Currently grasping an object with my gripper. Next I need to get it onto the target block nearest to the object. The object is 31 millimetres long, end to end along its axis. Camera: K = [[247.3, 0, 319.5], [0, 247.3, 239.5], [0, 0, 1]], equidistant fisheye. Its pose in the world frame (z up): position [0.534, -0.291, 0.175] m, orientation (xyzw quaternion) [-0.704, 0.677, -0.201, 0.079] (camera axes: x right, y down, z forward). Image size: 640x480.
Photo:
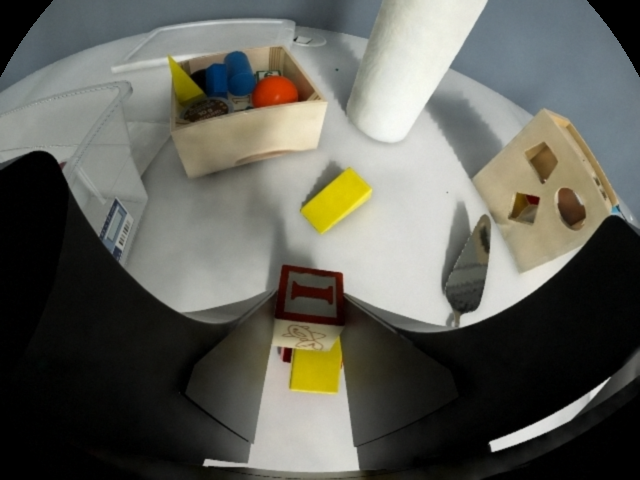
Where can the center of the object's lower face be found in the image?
[302, 324]
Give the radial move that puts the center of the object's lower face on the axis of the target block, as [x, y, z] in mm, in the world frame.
[-10.8, -11.4, 0.0]
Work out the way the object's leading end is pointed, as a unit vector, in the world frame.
[-0.39, 0.03, -0.92]
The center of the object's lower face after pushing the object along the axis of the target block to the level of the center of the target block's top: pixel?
[300, 325]
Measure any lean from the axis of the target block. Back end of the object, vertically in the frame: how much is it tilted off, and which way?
23°, up
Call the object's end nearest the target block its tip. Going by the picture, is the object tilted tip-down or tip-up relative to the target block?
tip-down
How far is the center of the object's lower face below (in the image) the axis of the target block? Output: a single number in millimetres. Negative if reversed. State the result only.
-10.8
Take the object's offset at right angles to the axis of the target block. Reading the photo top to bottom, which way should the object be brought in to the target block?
Toward the bottom
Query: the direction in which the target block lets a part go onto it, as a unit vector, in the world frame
[0.00, 0.00, -1.00]
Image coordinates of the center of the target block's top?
[319, 343]
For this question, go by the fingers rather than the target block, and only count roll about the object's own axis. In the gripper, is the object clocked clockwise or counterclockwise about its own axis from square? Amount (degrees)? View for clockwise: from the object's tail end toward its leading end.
1° clockwise
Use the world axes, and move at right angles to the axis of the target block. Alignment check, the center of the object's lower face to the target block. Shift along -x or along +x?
-x
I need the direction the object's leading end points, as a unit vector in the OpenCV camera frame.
[-0.19, 0.71, 0.68]
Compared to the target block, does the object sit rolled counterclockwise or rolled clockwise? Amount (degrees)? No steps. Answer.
1° counterclockwise
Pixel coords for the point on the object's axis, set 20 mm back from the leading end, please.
[308, 306]
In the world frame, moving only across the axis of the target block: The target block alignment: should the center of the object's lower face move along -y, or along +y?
-y
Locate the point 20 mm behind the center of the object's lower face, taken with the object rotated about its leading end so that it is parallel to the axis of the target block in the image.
[307, 322]
